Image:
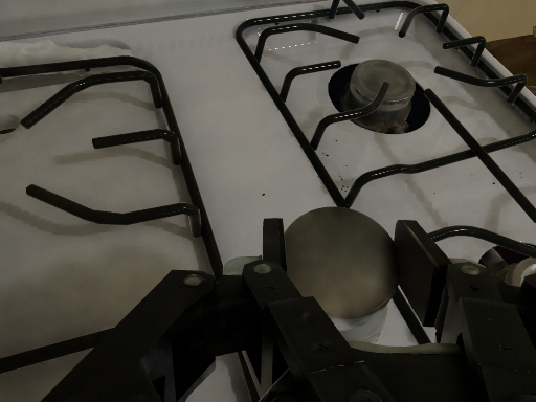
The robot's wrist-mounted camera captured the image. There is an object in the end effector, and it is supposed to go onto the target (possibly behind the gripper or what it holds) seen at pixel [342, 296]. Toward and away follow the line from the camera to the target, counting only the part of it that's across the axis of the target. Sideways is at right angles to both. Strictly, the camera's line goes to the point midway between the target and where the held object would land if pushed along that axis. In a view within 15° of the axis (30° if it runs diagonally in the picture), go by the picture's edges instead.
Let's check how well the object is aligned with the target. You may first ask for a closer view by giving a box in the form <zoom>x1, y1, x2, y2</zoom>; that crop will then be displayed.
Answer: <zoom>260, 170, 450, 360</zoom>
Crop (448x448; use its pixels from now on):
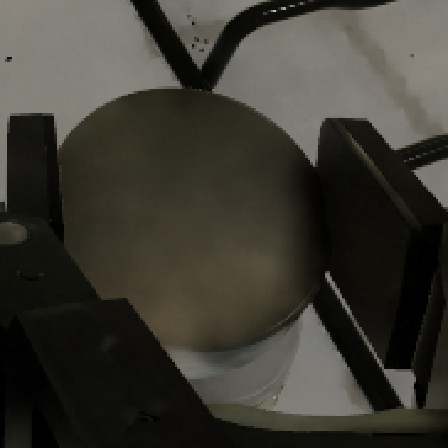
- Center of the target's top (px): [194, 297]
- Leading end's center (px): [173, 244]
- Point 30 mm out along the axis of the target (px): [245, 213]
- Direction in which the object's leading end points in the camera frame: [-0.05, 0.54, 0.84]
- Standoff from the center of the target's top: 12 mm
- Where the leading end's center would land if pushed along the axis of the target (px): [157, 275]
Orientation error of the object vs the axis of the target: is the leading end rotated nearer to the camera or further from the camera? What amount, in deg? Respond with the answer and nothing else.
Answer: 5° further
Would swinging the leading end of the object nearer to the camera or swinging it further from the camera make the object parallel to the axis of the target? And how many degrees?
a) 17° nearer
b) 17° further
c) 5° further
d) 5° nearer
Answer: d
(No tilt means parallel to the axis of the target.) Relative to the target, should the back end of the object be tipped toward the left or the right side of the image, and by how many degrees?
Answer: Toward the right side, 2 degrees
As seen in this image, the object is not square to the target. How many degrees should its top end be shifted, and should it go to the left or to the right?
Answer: 2 degrees, to the right
